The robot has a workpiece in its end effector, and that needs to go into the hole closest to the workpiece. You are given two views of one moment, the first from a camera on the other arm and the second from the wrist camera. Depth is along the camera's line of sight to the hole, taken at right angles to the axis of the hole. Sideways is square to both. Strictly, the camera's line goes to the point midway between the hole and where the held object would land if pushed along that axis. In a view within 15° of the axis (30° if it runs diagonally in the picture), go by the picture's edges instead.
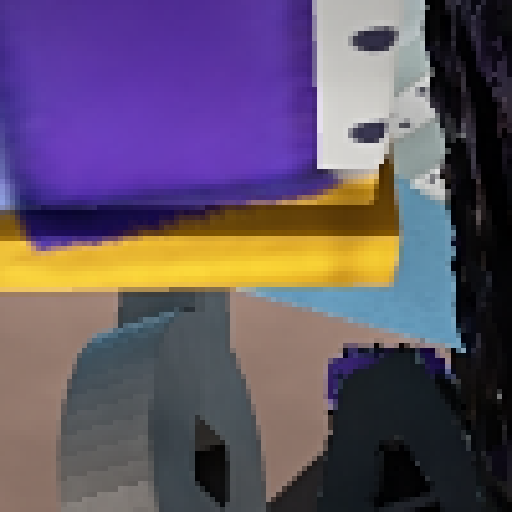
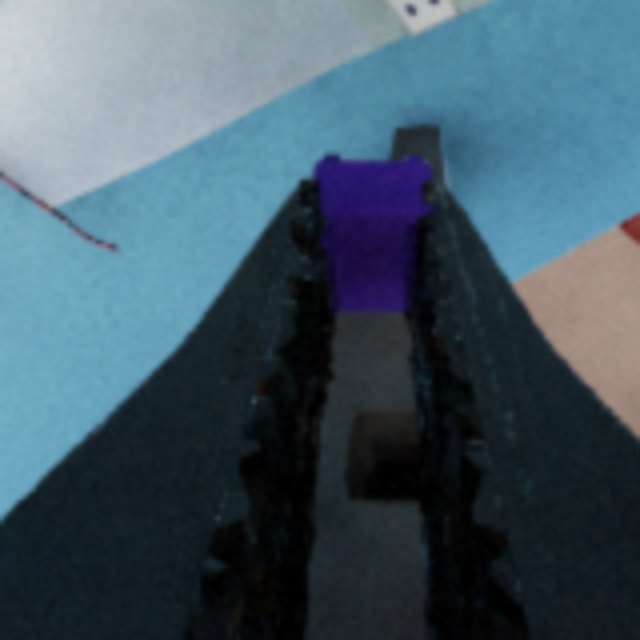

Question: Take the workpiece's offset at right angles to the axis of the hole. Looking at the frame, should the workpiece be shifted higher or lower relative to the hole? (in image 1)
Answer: Lower
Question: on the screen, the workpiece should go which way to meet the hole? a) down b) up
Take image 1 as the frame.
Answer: a
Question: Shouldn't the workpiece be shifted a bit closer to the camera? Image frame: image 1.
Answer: Yes
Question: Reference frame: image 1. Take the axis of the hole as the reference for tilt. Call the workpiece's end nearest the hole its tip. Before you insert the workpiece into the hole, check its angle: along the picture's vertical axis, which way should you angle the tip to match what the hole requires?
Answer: Down
